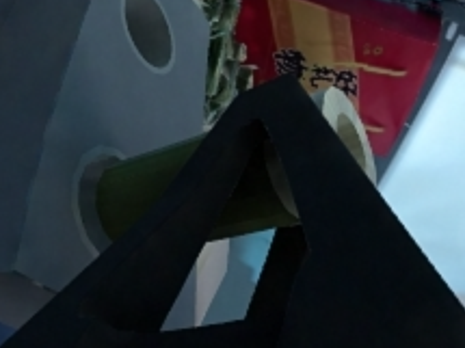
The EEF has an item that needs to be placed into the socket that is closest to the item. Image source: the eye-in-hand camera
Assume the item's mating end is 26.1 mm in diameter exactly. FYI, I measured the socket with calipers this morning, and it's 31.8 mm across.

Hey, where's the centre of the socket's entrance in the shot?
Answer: (117, 209)

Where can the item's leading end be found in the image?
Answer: (131, 208)

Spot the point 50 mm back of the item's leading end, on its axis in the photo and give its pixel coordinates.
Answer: (293, 164)

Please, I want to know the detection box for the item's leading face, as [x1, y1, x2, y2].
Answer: [95, 162, 163, 254]

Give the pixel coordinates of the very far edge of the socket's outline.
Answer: (148, 203)

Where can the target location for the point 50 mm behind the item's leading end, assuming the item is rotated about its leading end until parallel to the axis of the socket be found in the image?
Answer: (304, 165)

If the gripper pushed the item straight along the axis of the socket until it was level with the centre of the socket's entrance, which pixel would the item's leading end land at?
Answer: (117, 210)

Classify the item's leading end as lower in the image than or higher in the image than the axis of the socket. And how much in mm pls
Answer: Lower, 0.3 mm

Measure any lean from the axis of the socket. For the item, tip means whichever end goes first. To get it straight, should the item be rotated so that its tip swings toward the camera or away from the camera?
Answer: Toward the camera
